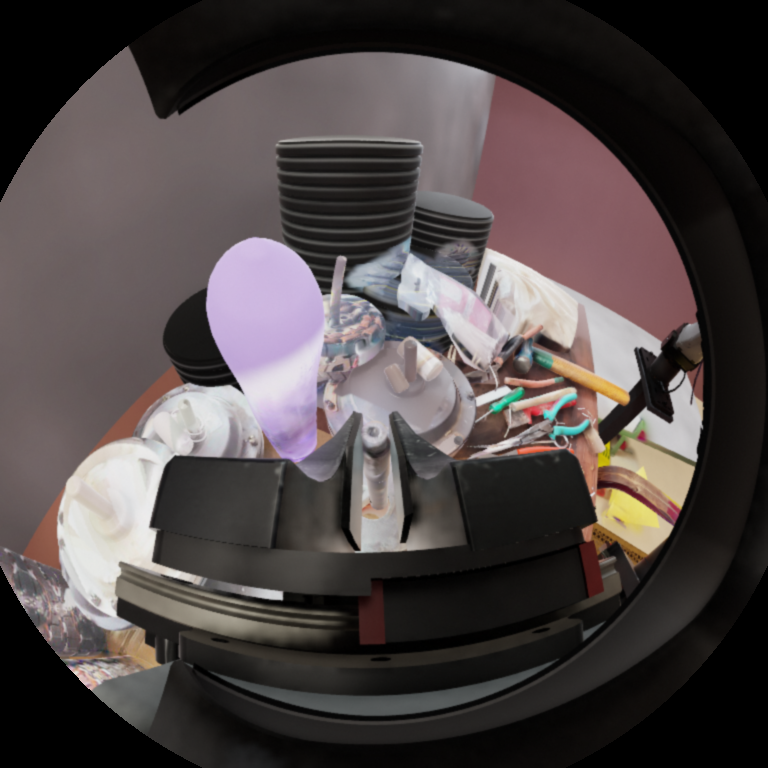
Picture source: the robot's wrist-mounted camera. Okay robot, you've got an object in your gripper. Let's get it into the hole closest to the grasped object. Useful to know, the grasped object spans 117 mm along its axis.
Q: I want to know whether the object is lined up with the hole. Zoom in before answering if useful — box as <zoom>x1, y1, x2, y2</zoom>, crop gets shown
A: <zoom>330, 470, 430, 570</zoom>
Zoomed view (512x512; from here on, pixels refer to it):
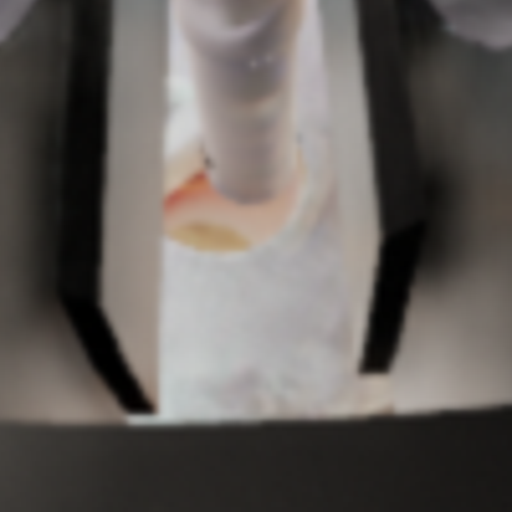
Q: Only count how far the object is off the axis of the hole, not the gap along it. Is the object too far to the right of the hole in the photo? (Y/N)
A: Y
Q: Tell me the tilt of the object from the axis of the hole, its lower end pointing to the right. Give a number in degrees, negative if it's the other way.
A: 4.3
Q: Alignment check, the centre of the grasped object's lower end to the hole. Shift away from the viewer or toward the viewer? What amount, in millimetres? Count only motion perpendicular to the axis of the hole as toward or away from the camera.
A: 1.2 mm toward
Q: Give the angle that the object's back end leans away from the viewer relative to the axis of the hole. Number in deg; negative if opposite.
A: -1.5
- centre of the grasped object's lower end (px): (250,164)
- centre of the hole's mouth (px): (219,172)
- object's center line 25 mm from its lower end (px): (247,117)
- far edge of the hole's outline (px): (234,94)
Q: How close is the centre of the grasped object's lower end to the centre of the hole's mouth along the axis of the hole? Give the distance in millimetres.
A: Unclear at this size: about 0 to 11 mm. A closer look would settle it.
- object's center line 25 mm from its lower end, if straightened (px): (261,115)
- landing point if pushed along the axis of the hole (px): (249,170)
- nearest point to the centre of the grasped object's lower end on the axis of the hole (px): (220,166)
